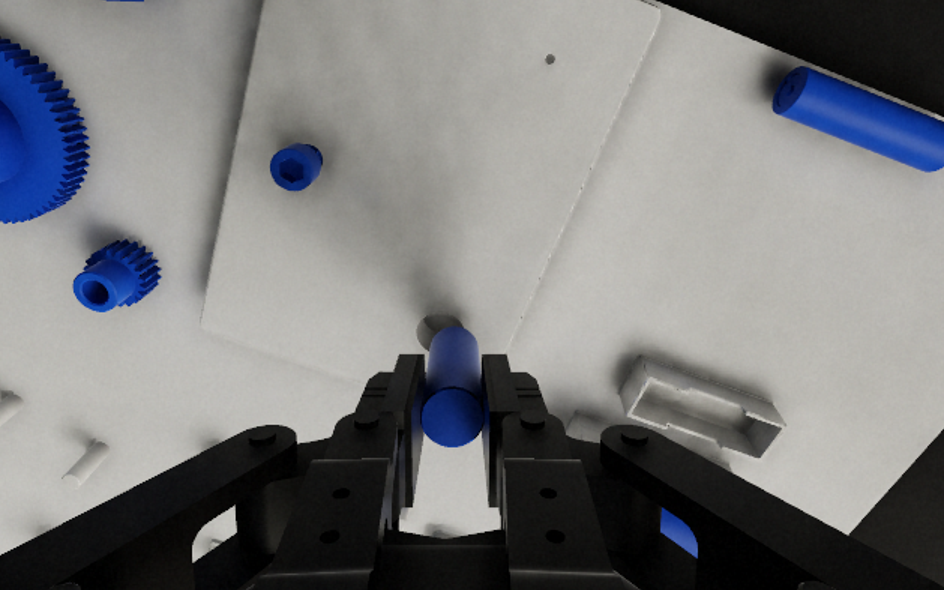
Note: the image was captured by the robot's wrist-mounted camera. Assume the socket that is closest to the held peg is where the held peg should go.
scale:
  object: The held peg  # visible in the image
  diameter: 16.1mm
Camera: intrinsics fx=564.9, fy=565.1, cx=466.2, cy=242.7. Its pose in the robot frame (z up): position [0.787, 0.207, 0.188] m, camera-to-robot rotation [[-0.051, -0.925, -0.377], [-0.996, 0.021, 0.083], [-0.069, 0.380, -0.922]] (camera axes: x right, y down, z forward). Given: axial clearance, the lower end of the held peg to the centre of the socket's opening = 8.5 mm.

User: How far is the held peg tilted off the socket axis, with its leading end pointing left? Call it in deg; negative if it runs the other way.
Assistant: 2.2
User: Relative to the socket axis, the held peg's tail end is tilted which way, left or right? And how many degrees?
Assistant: right, 2.2 degrees
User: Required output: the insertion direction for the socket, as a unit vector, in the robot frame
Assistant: [0.00, 0.00, -1.00]
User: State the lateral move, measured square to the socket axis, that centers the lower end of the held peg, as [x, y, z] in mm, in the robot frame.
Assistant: [0.7, 5.5, 0.0]
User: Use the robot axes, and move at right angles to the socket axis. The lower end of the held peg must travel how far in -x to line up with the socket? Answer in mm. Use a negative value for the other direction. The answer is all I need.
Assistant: -0.7
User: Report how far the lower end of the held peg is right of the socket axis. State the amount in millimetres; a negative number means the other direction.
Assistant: 5.5
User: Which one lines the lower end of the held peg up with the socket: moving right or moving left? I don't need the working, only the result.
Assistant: left
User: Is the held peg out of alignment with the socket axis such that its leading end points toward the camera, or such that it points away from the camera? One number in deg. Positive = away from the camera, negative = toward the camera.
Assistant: 13.8
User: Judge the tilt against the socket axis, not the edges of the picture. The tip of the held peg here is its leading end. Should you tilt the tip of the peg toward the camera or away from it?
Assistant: toward
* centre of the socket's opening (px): (440, 333)
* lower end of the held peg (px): (454, 349)
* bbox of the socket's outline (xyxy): [416, 312, 464, 354]
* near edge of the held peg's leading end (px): (458, 326)
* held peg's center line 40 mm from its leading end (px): (452, 402)
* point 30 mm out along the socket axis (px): (429, 387)
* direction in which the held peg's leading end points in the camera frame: [-0.01, -0.16, 0.99]
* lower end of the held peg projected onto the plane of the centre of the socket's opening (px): (456, 335)
